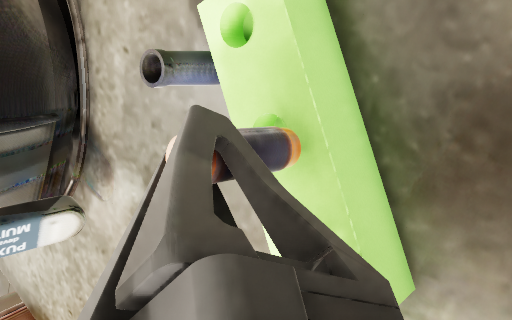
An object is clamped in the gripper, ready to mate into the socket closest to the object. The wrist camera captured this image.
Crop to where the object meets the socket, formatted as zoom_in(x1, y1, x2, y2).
zoom_in(170, 30, 390, 250)
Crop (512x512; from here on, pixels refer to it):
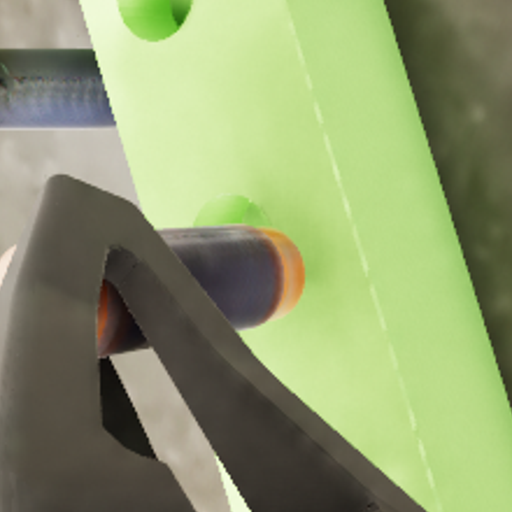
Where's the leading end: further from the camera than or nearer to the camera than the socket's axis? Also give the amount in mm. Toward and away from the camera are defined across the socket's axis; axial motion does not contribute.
12.8 mm nearer
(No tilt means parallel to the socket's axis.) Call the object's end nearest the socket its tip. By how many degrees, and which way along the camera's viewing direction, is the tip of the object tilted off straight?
2° away from the camera
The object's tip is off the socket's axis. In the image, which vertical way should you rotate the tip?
Up
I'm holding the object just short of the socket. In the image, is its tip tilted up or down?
Down
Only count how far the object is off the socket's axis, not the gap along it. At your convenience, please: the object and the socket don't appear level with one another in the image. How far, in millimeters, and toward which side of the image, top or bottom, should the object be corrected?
Toward the top, 6.3 mm
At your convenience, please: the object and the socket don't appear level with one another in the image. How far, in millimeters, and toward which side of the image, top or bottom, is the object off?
Toward the bottom, 6.3 mm
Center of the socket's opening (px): (231, 245)
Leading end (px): (266, 273)
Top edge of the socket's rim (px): (221, 194)
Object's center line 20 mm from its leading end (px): (197, 282)
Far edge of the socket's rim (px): (192, 254)
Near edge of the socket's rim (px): (273, 236)
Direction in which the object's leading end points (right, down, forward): [0.61, -0.09, 0.79]
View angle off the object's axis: 34 deg
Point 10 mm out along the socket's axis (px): (198, 251)
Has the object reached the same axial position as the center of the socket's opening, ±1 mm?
No
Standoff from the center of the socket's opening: 8.3 mm
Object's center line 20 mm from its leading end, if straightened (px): (195, 289)
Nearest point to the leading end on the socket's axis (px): (204, 250)
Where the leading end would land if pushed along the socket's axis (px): (293, 267)
